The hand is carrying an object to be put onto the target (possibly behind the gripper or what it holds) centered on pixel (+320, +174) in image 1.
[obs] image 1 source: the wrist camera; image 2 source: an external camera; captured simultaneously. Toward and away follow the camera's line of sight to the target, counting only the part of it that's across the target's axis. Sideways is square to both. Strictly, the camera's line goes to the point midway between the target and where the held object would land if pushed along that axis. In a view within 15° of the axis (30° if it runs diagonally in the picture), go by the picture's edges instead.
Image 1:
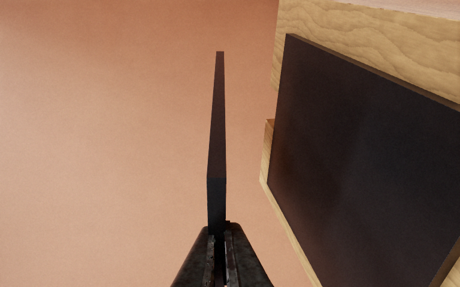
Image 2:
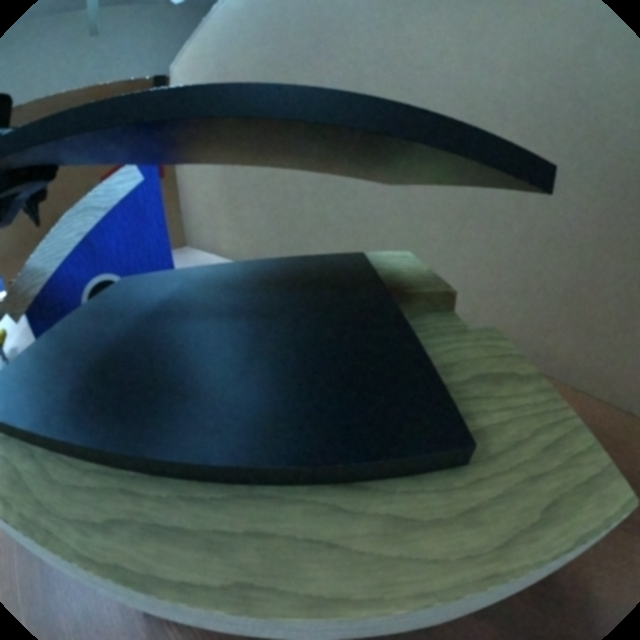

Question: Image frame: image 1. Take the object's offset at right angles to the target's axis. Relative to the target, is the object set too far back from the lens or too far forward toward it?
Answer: Too far back from the lens, 22.6 mm.
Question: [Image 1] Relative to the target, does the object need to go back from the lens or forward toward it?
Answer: Forward toward the lens, 22.6 mm.
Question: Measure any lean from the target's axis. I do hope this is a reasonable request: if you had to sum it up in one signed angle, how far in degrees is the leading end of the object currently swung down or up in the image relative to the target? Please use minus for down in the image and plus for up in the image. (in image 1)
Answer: -6°
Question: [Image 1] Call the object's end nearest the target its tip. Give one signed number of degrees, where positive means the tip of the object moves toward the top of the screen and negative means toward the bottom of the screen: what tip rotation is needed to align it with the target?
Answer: 6
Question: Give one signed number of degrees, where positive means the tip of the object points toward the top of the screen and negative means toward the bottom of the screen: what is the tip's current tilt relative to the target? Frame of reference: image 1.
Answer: -6
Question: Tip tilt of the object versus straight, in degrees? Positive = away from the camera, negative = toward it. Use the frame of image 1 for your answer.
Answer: -10°
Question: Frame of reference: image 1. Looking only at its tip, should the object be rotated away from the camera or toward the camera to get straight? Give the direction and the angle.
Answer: Away from the camera, 10°
